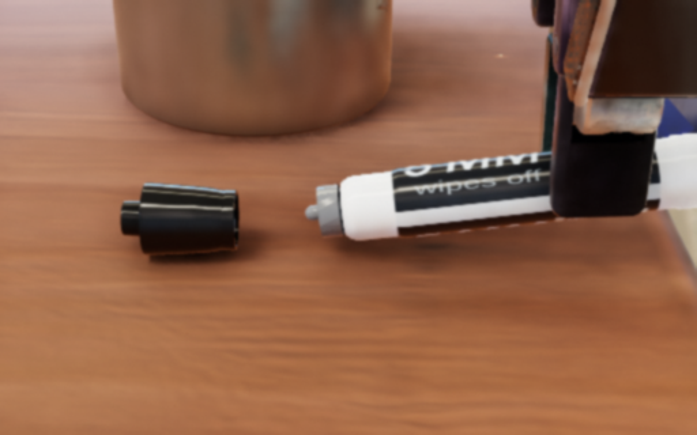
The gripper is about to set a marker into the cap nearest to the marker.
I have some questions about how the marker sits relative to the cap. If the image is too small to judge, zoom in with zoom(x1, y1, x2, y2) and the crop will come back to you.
zoom(160, 100, 490, 430)
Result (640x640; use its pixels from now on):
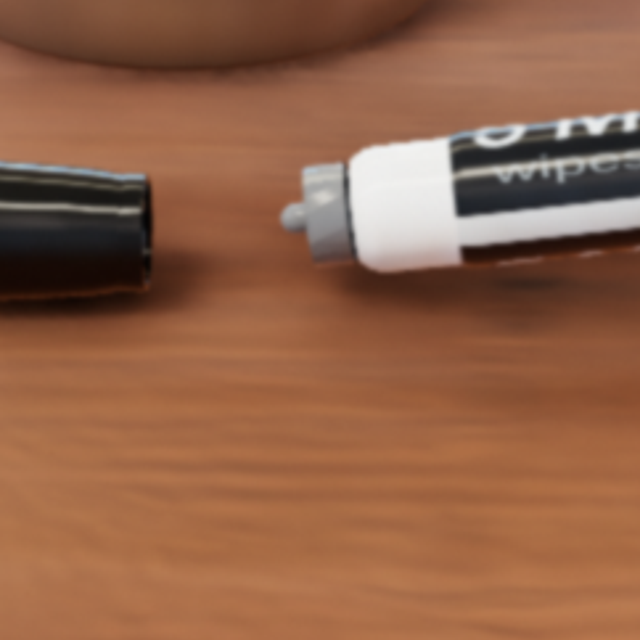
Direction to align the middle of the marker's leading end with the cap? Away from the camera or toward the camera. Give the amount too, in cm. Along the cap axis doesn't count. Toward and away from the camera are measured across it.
Hard to tell from this view: somewhere between 0.50 cm toward and 1.20 cm away. A closer look or another angle would help.
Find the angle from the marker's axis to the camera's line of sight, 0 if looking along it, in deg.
83
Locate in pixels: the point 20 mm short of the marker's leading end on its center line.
[433, 203]
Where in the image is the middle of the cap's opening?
[147, 232]
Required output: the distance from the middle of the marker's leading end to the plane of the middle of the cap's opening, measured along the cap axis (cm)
1.73
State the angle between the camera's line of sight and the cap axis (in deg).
85
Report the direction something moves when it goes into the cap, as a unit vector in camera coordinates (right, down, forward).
[-1.00, -0.02, -0.02]
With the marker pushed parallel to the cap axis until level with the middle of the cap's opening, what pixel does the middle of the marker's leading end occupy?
[147, 218]
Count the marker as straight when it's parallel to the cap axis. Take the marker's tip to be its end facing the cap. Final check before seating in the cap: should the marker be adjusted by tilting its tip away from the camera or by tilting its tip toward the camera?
It should be adjusted by tilting its tip 6° toward the camera.
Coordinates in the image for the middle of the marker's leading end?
[280, 220]
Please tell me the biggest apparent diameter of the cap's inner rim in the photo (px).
105
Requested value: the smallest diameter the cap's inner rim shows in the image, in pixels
9
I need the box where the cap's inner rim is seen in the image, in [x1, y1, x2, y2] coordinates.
[143, 180, 152, 285]
